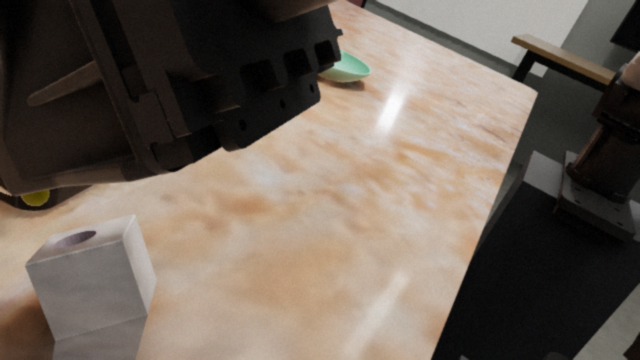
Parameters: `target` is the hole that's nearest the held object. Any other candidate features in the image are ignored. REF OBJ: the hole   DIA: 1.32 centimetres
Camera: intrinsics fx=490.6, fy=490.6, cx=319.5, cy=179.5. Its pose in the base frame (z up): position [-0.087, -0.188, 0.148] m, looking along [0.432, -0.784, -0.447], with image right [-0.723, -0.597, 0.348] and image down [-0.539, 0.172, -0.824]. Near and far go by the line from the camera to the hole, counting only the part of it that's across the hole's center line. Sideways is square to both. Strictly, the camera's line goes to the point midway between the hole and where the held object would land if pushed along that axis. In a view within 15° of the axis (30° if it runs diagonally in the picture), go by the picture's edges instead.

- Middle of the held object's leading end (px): [40, 205]
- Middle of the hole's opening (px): [75, 239]
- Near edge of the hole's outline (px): [77, 244]
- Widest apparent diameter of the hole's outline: 46 px
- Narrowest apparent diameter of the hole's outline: 10 px
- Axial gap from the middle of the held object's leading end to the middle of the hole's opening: 13 mm
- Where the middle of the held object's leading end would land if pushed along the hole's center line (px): [54, 242]
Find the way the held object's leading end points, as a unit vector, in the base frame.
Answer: [-0.53, -0.19, -0.83]
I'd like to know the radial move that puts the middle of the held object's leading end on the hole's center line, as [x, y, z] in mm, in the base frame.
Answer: [-5.2, -3.7, 4.1]
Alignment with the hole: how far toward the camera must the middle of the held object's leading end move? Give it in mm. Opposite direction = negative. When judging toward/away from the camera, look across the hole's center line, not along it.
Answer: 5
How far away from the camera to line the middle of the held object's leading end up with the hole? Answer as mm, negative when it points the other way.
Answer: -5
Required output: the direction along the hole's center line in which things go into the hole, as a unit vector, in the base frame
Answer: [-0.53, -0.17, -0.83]
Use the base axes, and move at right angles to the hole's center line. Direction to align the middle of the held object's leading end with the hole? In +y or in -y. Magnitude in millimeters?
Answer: -y, 4 mm
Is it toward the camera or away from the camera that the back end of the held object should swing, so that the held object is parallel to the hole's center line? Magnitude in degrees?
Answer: Away, 1°
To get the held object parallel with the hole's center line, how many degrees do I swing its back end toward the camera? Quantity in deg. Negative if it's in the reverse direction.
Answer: -1
